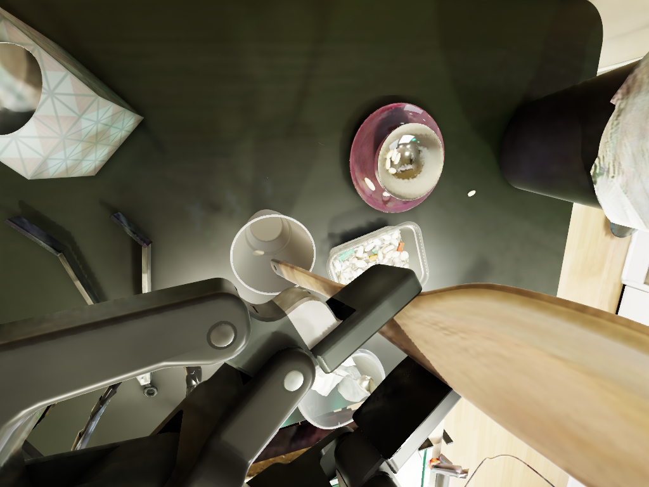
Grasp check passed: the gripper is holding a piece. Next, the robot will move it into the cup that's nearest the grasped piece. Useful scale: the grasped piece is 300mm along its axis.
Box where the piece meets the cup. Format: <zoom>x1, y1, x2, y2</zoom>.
<zoom>190, 160, 360, 330</zoom>
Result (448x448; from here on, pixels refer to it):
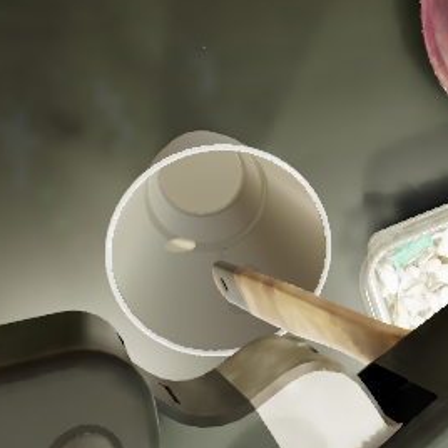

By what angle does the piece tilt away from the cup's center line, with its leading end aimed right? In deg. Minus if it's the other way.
-11

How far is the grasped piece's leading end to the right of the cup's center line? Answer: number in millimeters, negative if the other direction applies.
-2.9

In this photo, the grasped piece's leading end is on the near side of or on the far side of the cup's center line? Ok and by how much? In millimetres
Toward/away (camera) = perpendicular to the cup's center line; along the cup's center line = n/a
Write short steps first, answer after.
Leading end at x=222, y=281, cup at x=222, y=254
Gap along the axis ≈ 19.8 mm
Pushed straight in, it lands at x=218, y=265
Its miss has a component of 9.3 px to the far side
Scale that way ≈ 2.15 px/mm
Offset = 9.3 / 2.15 = 4.3 mm
Answer: Far side, 4.3 mm

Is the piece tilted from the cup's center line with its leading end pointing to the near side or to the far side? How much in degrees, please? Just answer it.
Far side, 12°

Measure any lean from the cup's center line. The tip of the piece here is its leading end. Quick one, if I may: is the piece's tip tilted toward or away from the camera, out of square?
Away
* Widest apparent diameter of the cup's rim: 217 px
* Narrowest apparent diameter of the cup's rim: 200 px
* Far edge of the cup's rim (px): x=247, y=348
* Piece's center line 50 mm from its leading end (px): x=254, y=296
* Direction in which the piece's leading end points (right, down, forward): [-0.39, -0.03, 0.92]
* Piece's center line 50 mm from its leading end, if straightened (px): x=234, y=331
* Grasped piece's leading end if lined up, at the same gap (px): x=227, y=269
